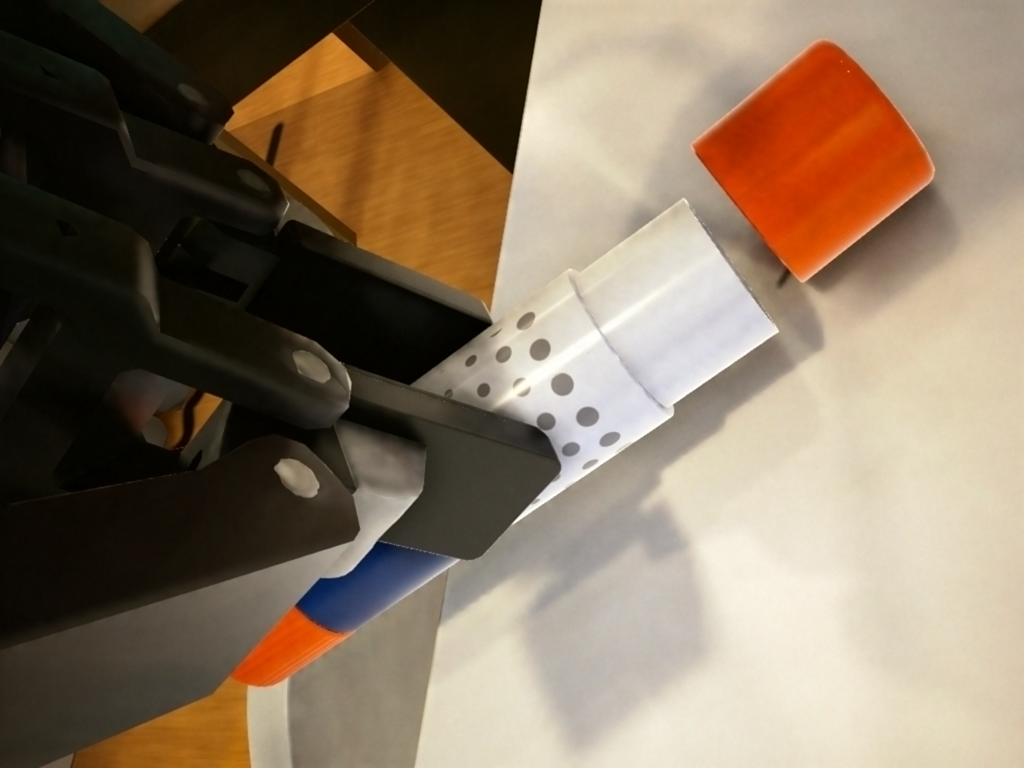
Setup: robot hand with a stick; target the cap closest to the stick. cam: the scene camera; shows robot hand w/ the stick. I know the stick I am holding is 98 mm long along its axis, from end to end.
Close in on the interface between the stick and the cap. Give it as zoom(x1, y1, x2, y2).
zoom(460, 50, 920, 510)
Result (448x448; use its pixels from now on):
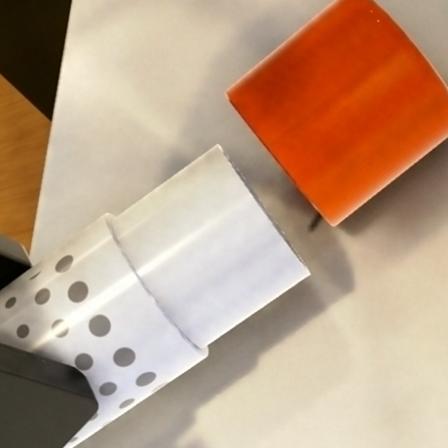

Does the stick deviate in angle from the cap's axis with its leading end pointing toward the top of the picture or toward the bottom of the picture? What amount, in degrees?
4° down

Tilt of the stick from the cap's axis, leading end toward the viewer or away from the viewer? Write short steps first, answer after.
Leading end at (264, 208)
30 mm back along its center line: (100, 323)
If it were straight, that would be at (109, 332)
The difference has a component of 1.6 px toward the viewer
At about 1.52 px/mm, that's 1.6 / 1.52 = 1.1 mm
Its back end leans asin(1.1 / 30) = 2° that way, so its leading end points away from the viewer
=> Away
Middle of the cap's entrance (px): (278, 159)
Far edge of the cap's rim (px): (280, 159)
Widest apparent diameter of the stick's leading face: 159 px
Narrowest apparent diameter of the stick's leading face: 5 px
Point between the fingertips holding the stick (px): (23, 369)
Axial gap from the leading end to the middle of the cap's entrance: 5.7 mm
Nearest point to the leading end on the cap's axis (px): (249, 183)
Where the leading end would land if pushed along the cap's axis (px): (295, 183)
